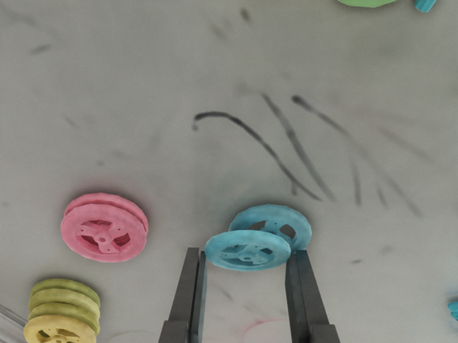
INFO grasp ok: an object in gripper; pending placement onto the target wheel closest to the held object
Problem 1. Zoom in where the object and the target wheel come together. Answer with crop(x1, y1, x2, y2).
crop(140, 140, 330, 330)
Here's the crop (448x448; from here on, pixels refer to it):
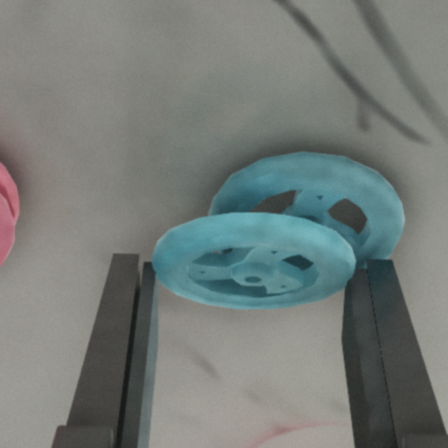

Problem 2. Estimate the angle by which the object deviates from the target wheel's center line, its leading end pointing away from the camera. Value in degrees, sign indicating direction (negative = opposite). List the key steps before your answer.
Leading end at (253, 248)
10 mm back along its center line: (252, 311)
If it were straight, that would be at (252, 303)
The difference has a component of 9.6 px away from the camera
At about 3.94 px/mm, that's 9.6 / 3.94 = 2.4 mm
Its tail end leans asin(2.4 / 10) = 14° that way, so its leading end points toward the camera
Answer: -14

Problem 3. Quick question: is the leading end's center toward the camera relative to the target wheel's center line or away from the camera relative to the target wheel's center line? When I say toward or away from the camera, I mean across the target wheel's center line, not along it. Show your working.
Leading end at (253, 248), target wheel at (305, 235)
Gap along the axis ≈ 4.5 mm
Pushed straight on, it lands at (253, 225)
Its miss has a component of 9.9 px toward the camera
Scale that way ≈ 4.01 px/mm
Offset = 9.9 / 4.01 = 2.5 mm
Answer: toward

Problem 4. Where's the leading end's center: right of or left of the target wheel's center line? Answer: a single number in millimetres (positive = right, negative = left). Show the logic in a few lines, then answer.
Leading end at (253, 248), target wheel at (305, 235)
Gap along the axis ≈ 4.5 mm
Pushed straight on, it lands at (253, 225)
Its miss has a component of 51.8 px left
Scale that way ≈ 6.47 px/mm
Offset = 51.8 / 6.47 = 8.0 mm
Answer: -8.0
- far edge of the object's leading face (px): (255, 285)
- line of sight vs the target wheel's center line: 52°
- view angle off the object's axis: 67°
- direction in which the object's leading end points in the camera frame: [0.03, -0.85, 0.52]
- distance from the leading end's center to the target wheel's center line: 8.4 mm
